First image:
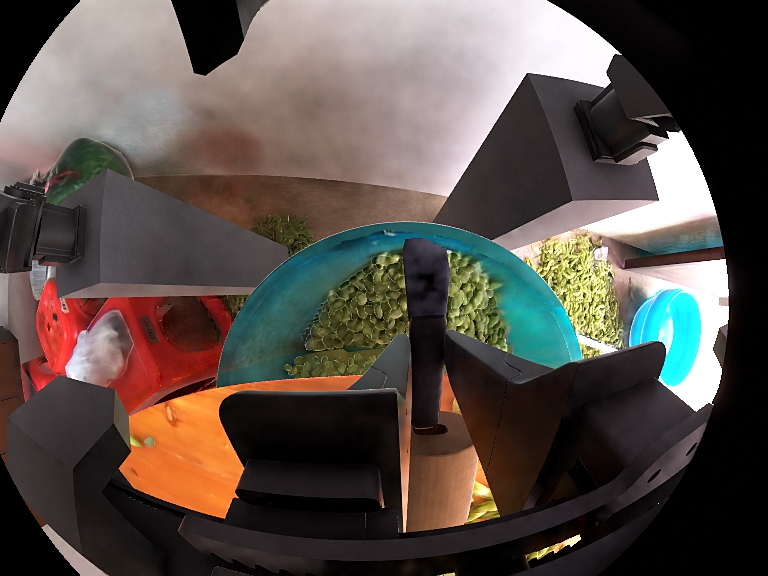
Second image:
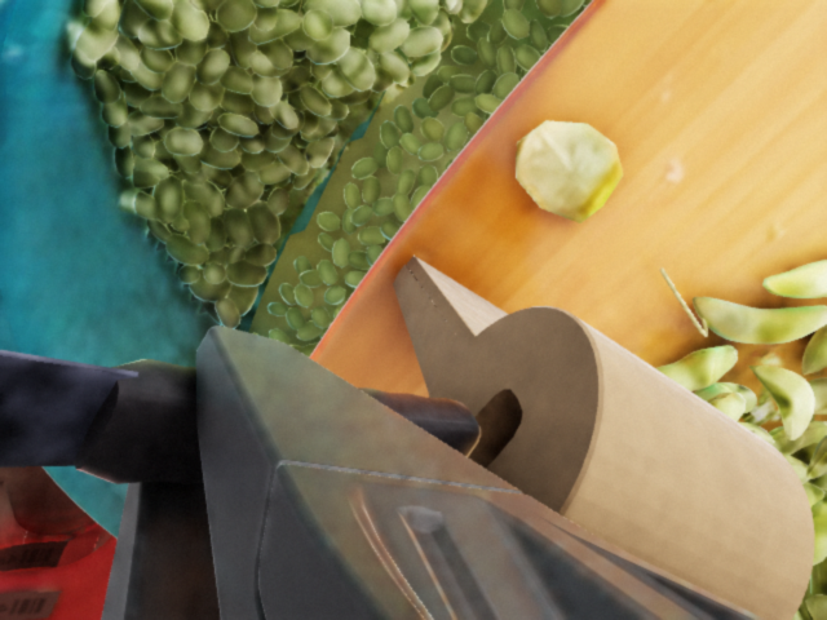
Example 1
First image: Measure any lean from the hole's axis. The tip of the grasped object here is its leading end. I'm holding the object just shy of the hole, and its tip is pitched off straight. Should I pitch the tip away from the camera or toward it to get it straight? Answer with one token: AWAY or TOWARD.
TOWARD

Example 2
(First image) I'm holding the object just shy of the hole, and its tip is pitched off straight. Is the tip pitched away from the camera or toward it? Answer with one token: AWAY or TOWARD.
AWAY

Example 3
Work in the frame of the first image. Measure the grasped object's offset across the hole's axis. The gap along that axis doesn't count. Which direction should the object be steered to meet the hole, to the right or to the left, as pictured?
It should be steered to the right.

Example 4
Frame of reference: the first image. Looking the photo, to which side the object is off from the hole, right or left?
Left
